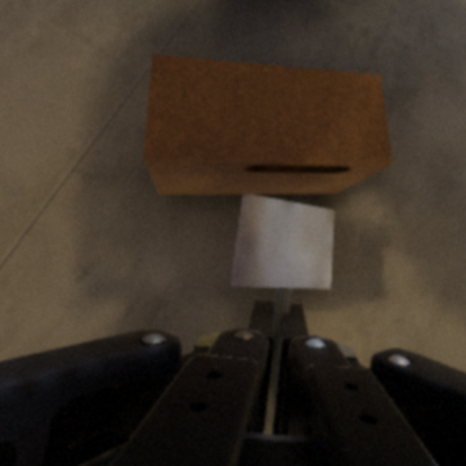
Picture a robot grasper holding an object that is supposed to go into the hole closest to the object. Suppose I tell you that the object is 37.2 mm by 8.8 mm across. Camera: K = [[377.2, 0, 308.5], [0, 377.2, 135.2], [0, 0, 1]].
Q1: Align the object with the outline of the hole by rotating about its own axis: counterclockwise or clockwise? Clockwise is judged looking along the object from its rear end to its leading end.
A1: Counterclockwise

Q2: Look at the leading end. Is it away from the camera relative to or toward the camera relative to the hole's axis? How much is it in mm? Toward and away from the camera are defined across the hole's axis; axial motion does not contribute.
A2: Can't tell exactly from this view: somewhere between 9.0 mm toward and 2.0 mm away. I'd look again from closer, or from another side.

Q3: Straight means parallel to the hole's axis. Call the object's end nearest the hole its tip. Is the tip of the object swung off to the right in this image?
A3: Yes.

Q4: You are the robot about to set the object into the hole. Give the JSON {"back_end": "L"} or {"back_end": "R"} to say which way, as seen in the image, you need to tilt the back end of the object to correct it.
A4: {"back_end": "R"}

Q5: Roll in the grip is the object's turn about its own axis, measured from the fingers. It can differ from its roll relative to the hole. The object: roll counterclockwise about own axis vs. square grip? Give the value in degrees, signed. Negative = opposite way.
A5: -34
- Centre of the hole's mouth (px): (299, 169)
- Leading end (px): (291, 203)
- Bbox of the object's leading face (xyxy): [243, 194, 334, 211]
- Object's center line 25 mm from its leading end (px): (284, 282)
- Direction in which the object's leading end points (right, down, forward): [0.07, -0.95, 0.31]
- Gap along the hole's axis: 12.0 mm
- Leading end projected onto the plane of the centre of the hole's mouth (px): (290, 169)
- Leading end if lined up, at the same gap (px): (300, 203)
